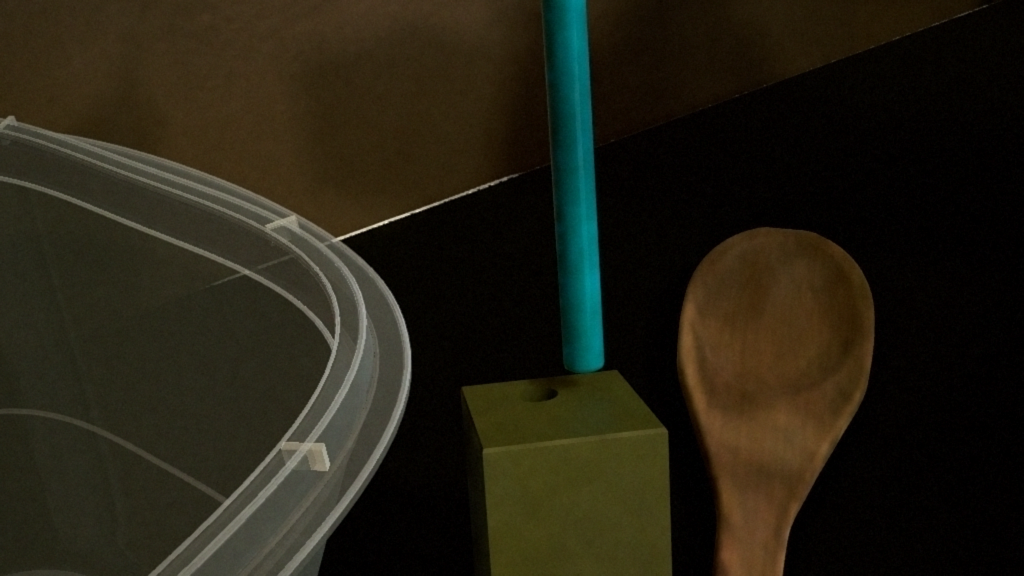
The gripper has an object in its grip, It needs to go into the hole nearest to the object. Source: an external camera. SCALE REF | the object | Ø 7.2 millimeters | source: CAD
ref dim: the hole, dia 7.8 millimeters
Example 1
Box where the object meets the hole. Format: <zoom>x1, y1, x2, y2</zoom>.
<zoom>500, 250, 710, 460</zoom>
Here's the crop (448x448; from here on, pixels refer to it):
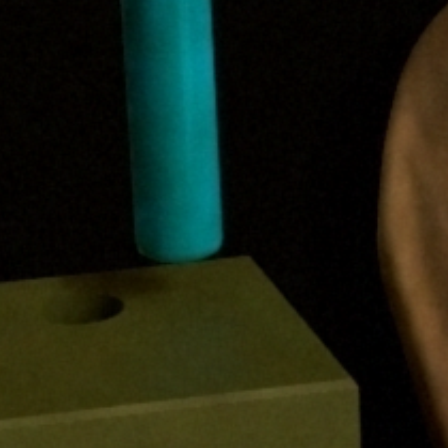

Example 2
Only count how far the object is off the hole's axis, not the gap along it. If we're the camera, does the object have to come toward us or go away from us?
toward us
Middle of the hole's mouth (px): (77, 308)
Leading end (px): (179, 252)
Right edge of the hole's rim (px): (124, 306)
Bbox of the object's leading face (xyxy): [136, 238, 223, 267]
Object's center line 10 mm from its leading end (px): (173, 137)
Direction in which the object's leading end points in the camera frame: [0.07, 0.96, 0.26]
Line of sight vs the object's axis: 70.5°
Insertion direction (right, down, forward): [0.06, 0.97, 0.24]
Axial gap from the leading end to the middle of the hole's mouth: 3.6 mm
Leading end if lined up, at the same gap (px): (74, 266)
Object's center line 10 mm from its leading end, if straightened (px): (174, 136)
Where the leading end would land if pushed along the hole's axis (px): (181, 294)
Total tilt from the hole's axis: 1.4°
